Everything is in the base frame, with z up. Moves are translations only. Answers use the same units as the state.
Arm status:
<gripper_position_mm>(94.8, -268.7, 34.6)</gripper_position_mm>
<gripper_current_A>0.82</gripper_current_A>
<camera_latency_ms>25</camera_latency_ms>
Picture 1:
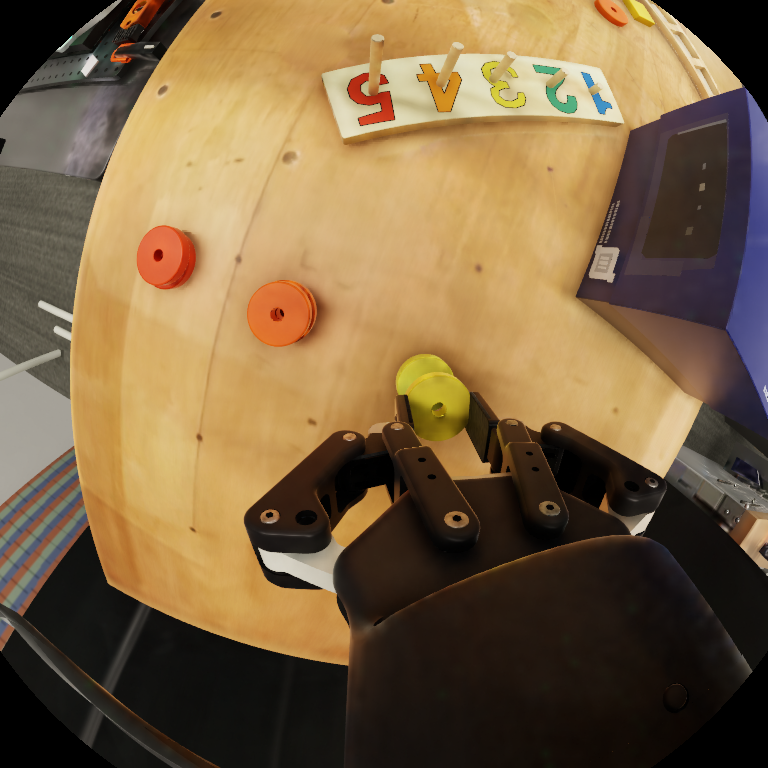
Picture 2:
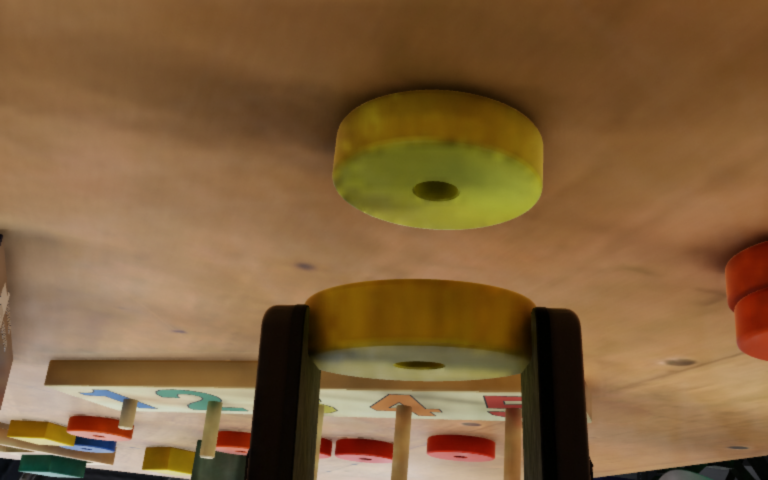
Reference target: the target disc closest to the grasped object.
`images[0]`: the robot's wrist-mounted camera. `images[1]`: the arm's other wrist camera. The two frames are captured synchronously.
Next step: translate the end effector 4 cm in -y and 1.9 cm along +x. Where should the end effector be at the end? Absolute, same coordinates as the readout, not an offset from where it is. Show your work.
Now at (94.8, -268.7, 34.6)
Move by (19.0, -40.0, 0.0)
x: 94.8 + 19.0 = 113.8
y: -268.7 - 40.0 = -308.7
z: 34.6 + 0.0 = 34.6
Final answer: (113.8, -308.7, 34.6)
